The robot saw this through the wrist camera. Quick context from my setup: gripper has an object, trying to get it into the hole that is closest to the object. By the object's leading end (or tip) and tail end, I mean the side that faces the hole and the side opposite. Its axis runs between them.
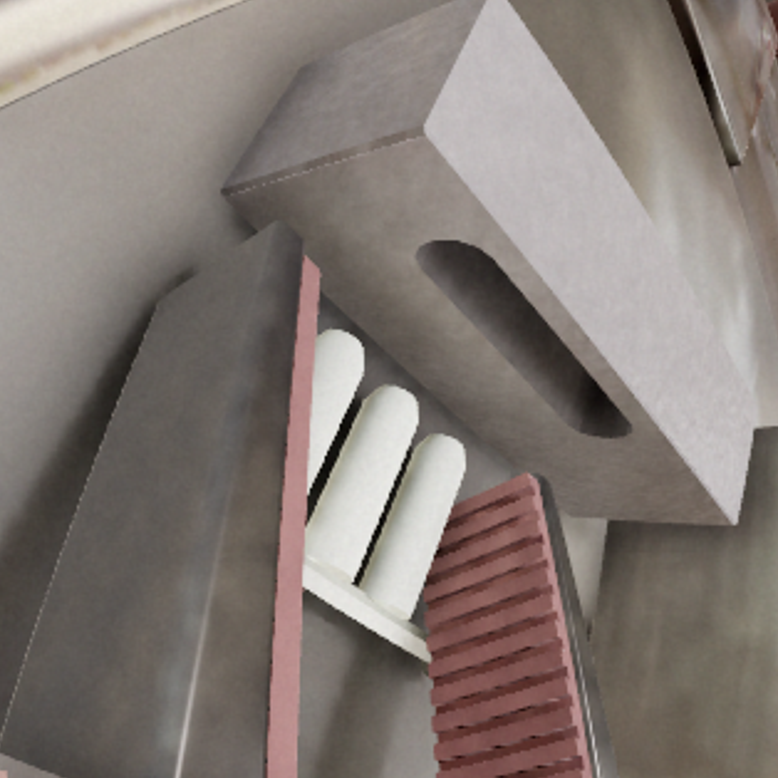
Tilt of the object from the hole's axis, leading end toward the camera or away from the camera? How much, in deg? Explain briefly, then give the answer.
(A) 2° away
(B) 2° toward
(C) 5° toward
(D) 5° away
If it were straight, the object would be seen about 67° from end-on
It's seen about 62° from end-on
Its tail end leans 67 - 62 = 5° toward the camera, so its leading end points away from the camera
Final answer: D
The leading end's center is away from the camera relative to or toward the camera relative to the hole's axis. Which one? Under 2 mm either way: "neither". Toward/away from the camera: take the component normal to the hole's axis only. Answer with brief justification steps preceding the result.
Leading end at (370,370), hole at (536,354)
Gap along the axis ≈ 8.7 mm
Pushed straight in, it lands at (393,320)
Its miss has a component of 19.4 px away from the camera
Scale that way ≈ 3.25 px/mm
Offset = 19.4 / 3.25 = 6.0 mm
Final answer: Away
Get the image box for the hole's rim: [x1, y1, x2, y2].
[416, 240, 630, 438]
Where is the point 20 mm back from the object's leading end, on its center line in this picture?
(315,493)
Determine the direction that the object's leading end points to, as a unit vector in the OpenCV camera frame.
[0.34, -0.70, 0.62]
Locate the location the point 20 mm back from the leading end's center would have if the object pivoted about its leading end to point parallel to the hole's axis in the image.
(314,496)
